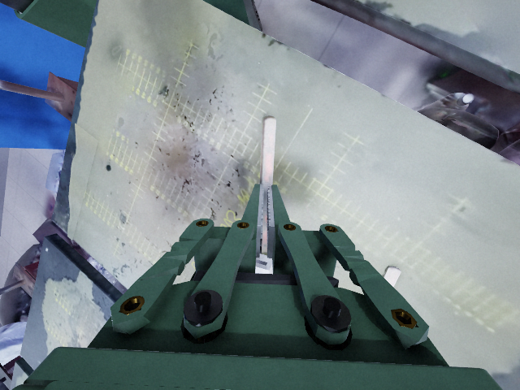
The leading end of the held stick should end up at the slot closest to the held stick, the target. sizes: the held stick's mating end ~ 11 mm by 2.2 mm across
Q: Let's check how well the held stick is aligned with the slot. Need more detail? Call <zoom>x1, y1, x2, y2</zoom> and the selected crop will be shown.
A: <zoom>210, 190, 310, 290</zoom>
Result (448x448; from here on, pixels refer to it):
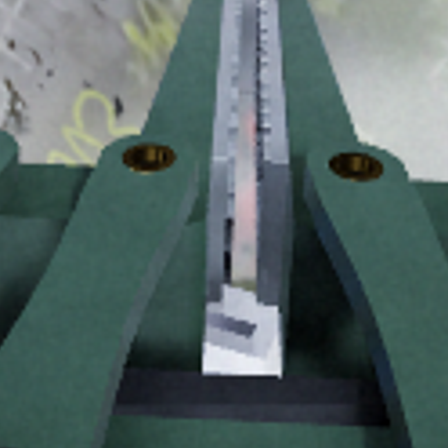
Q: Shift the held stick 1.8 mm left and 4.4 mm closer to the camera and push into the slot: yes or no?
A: No. That move goes the wrong way. Turn the held stick 17° clockwise, as seen from its tail end. Shift the held stick 1.8 mm left and 4.4 mm farther from the camera. Then push it straight in.
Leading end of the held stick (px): (236, 279)
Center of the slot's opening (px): (226, 323)
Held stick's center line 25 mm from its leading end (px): (241, 181)
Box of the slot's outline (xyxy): [196, 309, 257, 338]
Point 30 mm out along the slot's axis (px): (230, 215)
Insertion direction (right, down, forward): [-0.02, 0.92, 0.40]
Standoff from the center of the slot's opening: 16.4 mm
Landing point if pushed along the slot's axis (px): (234, 337)
